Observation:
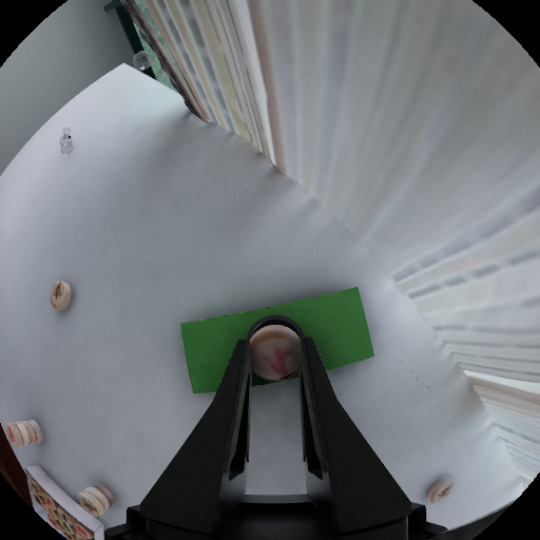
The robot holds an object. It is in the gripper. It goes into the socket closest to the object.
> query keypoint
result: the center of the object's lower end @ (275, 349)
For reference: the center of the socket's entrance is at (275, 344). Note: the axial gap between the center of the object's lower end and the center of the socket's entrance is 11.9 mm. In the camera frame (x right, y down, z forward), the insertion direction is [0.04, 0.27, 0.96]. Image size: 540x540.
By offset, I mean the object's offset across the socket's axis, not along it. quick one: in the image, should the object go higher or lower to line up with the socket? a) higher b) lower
a

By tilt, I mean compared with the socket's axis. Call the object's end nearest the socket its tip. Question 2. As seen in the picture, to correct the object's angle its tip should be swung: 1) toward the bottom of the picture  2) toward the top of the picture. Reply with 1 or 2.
1

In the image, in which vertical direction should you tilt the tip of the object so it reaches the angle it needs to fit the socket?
Down

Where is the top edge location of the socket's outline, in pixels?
(275, 318)

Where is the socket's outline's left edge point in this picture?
(249, 344)

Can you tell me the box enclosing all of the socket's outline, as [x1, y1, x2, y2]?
[249, 318, 302, 370]

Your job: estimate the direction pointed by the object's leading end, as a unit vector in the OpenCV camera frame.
[0.03, -0.03, 1.00]

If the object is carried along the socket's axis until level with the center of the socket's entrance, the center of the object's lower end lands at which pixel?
(275, 347)

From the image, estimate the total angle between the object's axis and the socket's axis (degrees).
17
